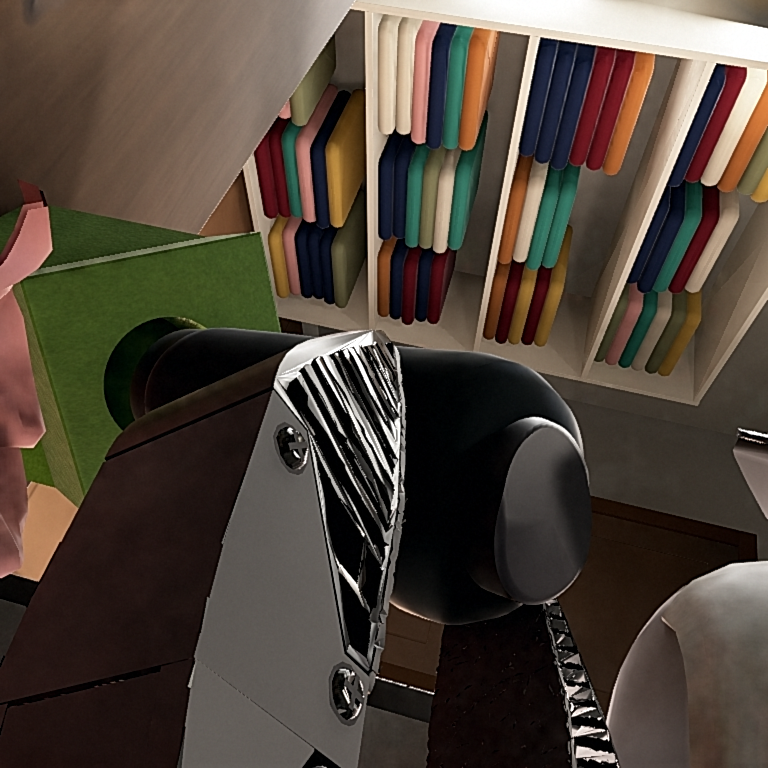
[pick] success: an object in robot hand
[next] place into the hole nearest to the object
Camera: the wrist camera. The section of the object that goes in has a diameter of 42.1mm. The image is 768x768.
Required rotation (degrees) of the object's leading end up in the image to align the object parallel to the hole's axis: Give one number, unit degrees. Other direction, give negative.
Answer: -1
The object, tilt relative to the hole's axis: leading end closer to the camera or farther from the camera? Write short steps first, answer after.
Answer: Leading end at (189, 389)
50 mm back along its center line: (278, 421)
If it were straight, that would be at (270, 414)
The difference has a component of 10.1 px farther from the camera
At about 3.49 px/mm, that's 10.1 / 3.49 = 2.9 mm
Its back end leans asin(2.9 / 50) = 3° that way, so its leading end points closer to the camera
So: closer
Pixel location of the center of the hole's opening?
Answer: (171, 382)
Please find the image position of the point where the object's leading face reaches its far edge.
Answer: (240, 405)
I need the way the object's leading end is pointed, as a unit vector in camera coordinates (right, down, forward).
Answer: [-0.65, -0.15, 0.75]
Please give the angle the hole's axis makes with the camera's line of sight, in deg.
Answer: 22 deg
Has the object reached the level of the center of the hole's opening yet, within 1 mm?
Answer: no
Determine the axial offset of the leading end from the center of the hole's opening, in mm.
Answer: 22.4 mm
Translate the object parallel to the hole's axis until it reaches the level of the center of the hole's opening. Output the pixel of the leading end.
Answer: (161, 381)
